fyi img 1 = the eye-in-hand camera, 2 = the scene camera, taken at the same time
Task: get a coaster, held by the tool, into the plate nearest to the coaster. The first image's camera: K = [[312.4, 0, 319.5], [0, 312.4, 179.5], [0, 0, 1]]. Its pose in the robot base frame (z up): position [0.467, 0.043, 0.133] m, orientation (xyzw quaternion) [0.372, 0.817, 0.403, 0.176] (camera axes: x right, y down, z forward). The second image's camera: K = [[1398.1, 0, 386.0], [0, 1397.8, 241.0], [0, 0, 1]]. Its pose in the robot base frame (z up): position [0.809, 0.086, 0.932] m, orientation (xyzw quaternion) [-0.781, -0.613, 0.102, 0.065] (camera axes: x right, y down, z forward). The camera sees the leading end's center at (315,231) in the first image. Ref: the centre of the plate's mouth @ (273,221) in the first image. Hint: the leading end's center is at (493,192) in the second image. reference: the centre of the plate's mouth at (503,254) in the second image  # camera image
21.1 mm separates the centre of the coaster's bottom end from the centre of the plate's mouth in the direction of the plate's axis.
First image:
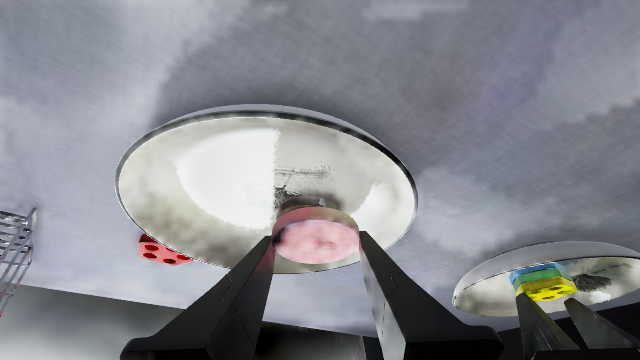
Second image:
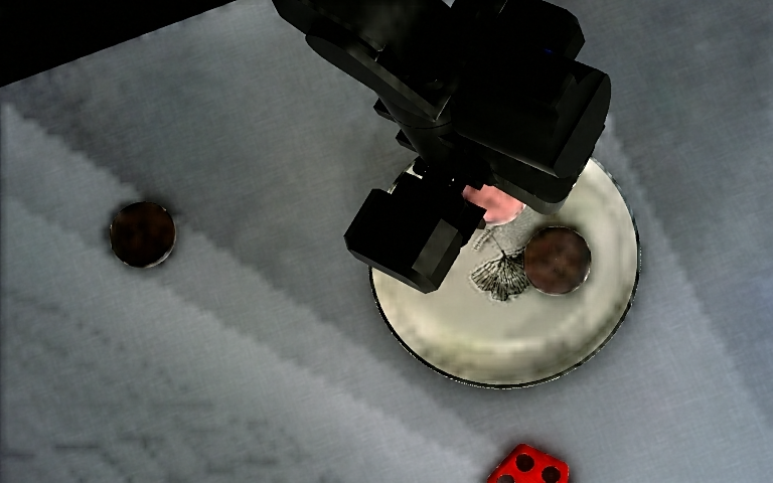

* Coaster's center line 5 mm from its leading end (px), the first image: (315,239)
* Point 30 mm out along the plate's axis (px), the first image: (269,267)
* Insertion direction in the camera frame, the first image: [-0.01, -0.79, 0.61]
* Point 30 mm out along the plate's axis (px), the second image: (503,244)
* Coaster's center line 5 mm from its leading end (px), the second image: (493,190)
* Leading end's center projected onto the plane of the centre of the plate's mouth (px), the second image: (494,200)
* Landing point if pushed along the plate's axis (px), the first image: (315,198)
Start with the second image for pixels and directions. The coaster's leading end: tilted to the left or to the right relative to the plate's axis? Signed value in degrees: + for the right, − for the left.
+3
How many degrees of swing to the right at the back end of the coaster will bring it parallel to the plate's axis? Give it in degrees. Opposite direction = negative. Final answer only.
+3
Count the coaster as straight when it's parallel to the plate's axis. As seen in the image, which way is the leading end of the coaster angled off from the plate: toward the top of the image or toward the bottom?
bottom
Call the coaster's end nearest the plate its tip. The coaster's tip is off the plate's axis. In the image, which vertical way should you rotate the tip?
Up
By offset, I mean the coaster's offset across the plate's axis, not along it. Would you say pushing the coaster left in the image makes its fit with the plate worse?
Yes
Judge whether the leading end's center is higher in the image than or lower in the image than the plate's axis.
Higher
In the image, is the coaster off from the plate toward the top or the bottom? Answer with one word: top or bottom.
top
